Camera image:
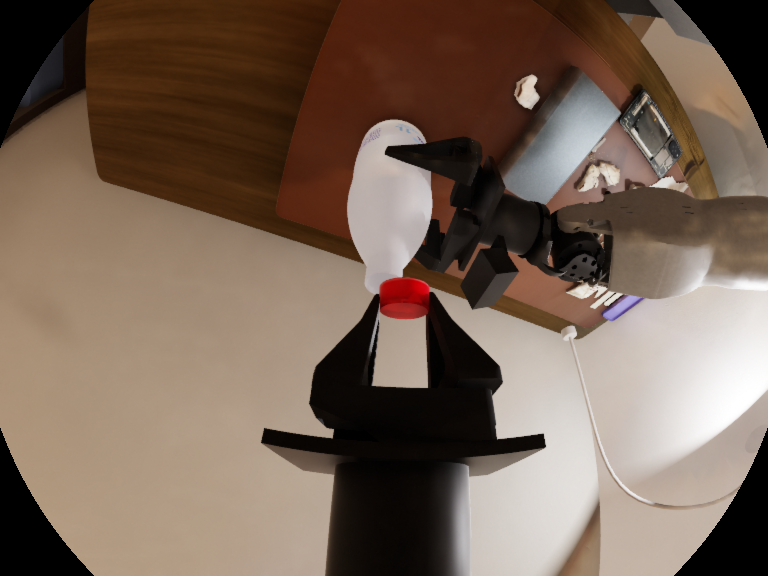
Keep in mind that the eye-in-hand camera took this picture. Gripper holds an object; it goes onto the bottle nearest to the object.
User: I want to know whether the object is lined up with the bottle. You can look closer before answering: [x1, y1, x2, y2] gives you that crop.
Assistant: [340, 230, 460, 350]
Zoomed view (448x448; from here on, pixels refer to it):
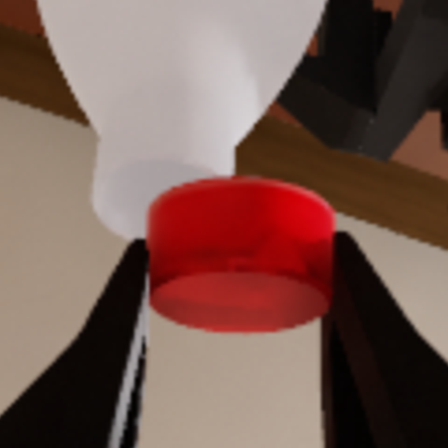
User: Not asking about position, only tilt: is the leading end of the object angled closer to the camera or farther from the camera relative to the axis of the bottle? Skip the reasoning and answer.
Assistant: closer
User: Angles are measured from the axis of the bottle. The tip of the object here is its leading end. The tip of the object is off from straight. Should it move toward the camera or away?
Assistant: away
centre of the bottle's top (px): (161, 203)
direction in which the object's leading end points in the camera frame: [0.05, -0.91, 0.42]
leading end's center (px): (240, 217)
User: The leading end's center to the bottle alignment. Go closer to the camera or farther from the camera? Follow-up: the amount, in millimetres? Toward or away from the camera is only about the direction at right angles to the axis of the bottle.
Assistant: farther, 6 mm
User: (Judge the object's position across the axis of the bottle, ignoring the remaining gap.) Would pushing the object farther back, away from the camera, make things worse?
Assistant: No
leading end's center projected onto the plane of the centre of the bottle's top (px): (241, 185)
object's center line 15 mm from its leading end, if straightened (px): (239, 291)
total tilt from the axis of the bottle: 15 degrees
